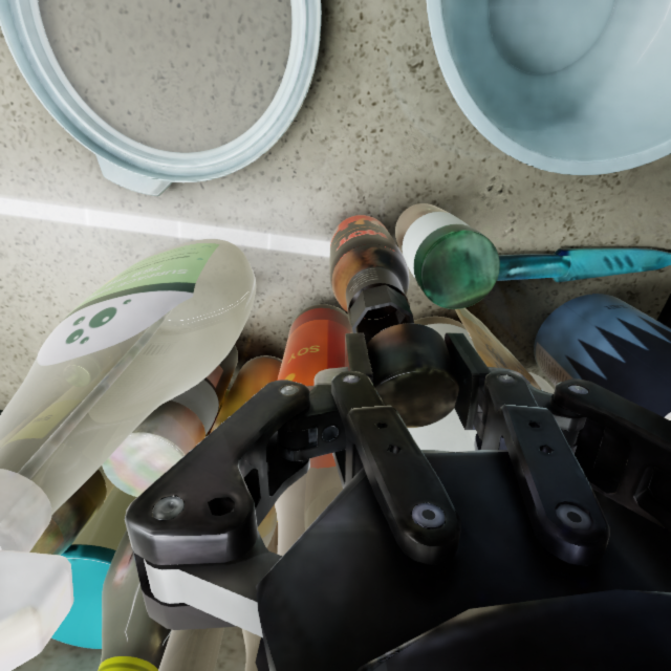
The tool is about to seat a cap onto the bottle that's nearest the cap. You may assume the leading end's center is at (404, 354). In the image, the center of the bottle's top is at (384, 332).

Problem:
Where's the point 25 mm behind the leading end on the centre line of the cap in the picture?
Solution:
(414, 402)
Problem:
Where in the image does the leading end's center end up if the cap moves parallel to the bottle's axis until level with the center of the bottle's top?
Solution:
(399, 339)
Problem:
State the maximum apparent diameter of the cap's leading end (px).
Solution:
84 px
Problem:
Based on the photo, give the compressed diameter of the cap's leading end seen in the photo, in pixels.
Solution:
59 px
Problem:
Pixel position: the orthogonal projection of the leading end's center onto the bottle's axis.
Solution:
(388, 346)
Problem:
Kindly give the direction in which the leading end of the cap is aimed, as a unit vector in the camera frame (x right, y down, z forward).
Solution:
[-0.01, -0.66, 0.75]
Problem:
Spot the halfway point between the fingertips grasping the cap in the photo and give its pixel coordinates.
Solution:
(401, 354)
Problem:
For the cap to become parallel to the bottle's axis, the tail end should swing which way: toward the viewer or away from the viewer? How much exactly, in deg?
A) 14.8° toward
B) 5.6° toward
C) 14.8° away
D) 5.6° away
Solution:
A
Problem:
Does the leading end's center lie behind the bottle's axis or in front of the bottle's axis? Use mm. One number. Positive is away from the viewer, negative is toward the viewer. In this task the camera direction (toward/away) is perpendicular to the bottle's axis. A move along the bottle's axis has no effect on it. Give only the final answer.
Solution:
6
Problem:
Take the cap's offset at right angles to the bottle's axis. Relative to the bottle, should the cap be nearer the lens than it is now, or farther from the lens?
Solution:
Nearer
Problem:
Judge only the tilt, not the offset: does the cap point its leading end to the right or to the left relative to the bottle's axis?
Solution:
right
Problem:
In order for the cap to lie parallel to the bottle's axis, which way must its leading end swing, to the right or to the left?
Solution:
left
